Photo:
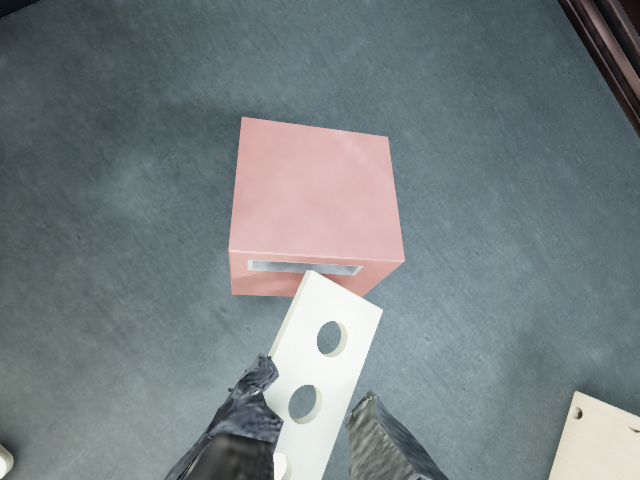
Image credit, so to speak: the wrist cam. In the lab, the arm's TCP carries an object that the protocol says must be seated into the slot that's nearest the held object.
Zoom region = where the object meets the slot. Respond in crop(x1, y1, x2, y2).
crop(130, 110, 500, 480)
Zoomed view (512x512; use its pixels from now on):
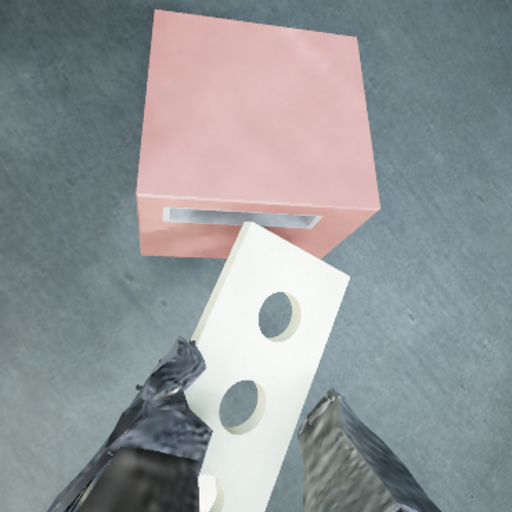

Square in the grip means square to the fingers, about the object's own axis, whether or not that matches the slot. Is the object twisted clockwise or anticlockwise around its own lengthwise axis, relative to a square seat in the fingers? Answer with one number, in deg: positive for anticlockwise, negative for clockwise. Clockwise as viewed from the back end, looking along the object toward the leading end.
-3

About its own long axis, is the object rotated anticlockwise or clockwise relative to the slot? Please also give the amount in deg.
clockwise, 20 deg

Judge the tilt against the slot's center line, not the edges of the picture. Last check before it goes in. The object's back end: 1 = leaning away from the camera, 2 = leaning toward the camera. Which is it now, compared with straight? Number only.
1

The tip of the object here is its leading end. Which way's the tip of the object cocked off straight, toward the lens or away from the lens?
Toward

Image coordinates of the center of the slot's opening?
(242, 218)

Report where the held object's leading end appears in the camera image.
(299, 249)

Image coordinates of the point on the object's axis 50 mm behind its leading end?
(207, 472)

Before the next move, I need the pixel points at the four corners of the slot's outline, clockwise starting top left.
(170, 207), (316, 216), (306, 228), (168, 221)

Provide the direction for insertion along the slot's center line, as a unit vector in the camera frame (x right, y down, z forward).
[-0.02, -0.91, 0.42]

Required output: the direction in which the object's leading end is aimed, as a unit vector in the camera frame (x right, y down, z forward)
[0.40, -0.88, 0.27]

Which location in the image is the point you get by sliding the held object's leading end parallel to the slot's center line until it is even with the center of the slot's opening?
(297, 215)

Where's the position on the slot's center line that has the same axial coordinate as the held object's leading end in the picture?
(242, 252)

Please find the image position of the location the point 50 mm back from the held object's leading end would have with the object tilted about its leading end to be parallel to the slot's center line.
(314, 505)
